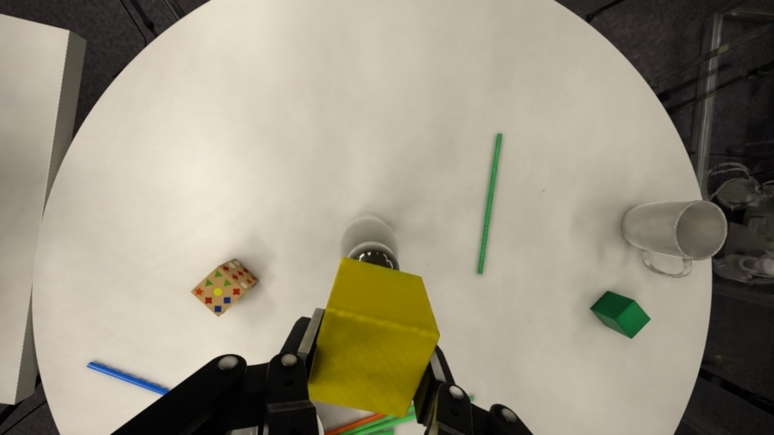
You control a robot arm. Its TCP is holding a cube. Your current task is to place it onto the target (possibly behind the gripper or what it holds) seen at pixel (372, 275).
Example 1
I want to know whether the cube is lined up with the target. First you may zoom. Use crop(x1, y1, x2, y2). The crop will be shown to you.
crop(300, 230, 460, 390)
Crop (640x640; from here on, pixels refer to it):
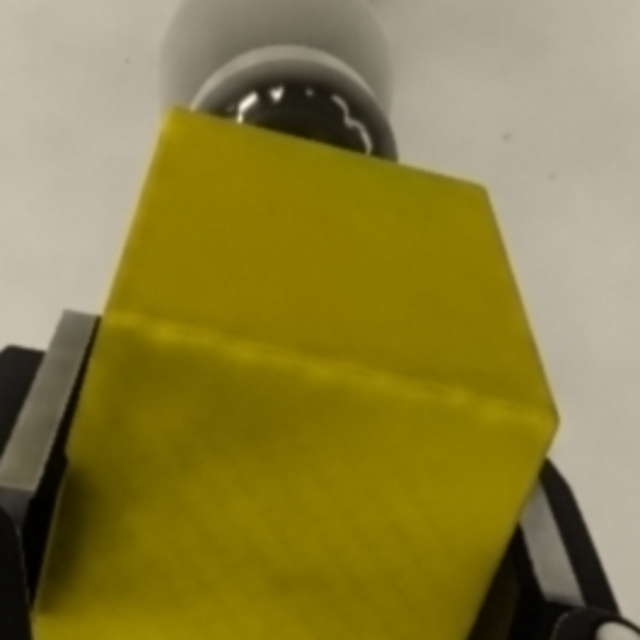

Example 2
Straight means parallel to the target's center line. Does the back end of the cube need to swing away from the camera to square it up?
No

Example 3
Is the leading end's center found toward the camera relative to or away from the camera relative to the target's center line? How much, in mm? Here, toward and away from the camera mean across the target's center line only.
away, 6.7 mm

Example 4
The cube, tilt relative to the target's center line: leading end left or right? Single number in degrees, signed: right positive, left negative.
5

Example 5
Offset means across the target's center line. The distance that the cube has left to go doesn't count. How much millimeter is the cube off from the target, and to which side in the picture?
2.3 mm to the left

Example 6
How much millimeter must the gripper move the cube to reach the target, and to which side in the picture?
2.3 mm to the right

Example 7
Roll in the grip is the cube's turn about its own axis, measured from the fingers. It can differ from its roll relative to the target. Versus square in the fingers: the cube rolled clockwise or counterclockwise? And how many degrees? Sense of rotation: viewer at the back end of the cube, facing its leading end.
clockwise, 2°

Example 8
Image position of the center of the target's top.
[289, 183]

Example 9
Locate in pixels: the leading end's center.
[287, 280]

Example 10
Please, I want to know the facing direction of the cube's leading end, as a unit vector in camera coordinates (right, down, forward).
[-0.03, -0.28, 0.96]

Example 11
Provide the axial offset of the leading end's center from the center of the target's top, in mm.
30.1 mm

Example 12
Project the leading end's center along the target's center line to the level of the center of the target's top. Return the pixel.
[281, 220]
